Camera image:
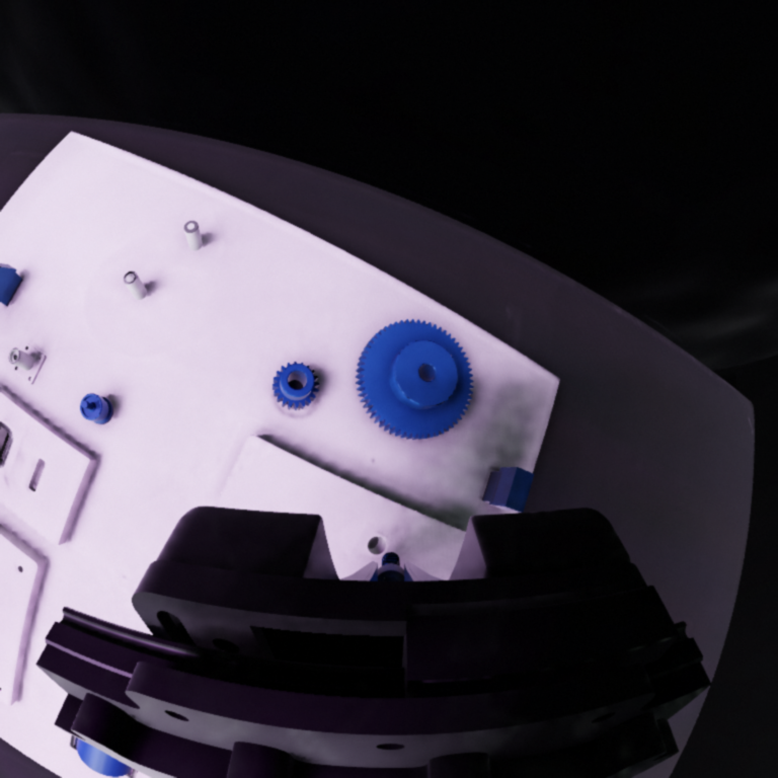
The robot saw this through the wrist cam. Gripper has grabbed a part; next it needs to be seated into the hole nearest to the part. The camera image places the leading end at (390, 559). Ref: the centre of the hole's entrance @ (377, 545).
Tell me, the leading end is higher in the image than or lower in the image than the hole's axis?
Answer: Lower
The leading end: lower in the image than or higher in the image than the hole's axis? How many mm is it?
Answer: Lower, 5 mm
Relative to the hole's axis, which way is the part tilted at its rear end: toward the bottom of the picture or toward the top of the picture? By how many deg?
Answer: Down, 8 degrees
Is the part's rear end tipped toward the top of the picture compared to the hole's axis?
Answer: No
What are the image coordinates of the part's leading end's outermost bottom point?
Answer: (390, 567)
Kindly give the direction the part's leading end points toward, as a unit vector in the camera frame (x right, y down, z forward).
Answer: [0.00, 0.06, 1.00]
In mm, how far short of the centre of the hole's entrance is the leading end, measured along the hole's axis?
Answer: 9 mm
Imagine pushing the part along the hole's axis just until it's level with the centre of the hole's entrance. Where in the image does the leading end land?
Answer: (385, 555)
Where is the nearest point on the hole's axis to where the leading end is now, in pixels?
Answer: (382, 549)
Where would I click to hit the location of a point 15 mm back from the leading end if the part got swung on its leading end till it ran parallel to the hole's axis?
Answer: (401, 567)
